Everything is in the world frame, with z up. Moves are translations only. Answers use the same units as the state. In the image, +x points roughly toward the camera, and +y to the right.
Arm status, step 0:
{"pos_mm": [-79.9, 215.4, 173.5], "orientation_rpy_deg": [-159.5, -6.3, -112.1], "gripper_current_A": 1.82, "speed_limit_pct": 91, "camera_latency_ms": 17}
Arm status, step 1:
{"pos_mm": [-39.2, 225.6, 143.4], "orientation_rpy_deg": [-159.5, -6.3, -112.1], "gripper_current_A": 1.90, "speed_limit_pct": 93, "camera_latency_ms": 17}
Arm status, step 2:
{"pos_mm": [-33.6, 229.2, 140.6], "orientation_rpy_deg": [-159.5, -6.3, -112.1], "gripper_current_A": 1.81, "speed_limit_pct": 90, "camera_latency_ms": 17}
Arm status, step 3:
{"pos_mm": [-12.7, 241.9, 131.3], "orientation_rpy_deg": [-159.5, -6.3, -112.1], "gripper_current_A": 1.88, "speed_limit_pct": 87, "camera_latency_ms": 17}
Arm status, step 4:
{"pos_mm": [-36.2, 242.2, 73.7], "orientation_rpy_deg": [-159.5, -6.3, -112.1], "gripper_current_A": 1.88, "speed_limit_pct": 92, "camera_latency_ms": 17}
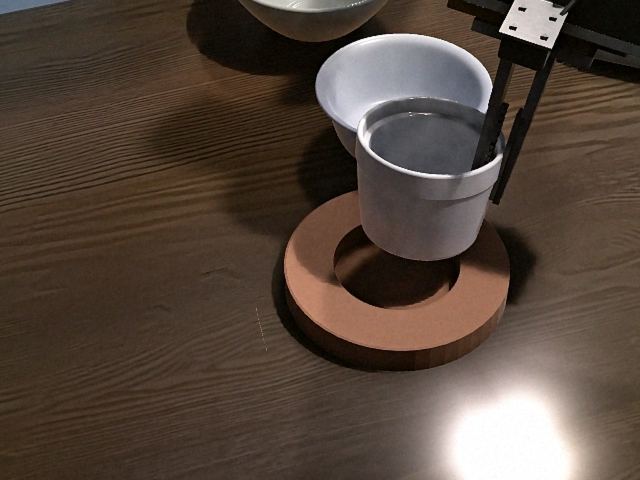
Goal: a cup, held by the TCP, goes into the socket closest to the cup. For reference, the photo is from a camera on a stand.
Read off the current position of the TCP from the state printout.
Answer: [-36.2, 242.2, 73.7]

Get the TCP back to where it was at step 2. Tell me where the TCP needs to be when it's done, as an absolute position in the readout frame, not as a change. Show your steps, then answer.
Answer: Now at [-36.2, 242.2, 73.7]
Move by [2.6, -13.0, 66.9]
x: -36.2 + 2.6 = -33.6
y: 242.2 - 13.0 = 229.2
z: 73.7 + 66.9 = 140.6
Answer: [-33.6, 229.2, 140.6]

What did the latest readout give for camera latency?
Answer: 17 ms
